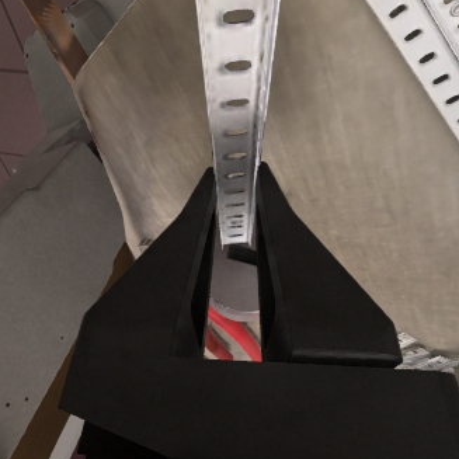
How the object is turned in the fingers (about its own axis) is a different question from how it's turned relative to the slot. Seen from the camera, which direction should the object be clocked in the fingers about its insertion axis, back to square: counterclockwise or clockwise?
clockwise

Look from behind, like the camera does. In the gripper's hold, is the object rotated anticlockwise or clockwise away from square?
It's rotated anticlockwise by 8 degrees.

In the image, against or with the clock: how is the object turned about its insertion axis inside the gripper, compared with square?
against the clock

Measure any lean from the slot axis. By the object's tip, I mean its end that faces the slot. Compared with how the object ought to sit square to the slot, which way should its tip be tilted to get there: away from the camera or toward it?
Away from the camera

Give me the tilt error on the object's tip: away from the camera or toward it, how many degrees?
Toward the camera, 2°

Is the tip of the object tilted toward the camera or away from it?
toward

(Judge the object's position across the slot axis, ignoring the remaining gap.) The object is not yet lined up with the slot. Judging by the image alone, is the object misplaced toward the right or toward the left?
Toward the left

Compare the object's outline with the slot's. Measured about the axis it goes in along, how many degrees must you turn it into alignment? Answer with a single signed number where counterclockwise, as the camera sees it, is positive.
-21 degrees
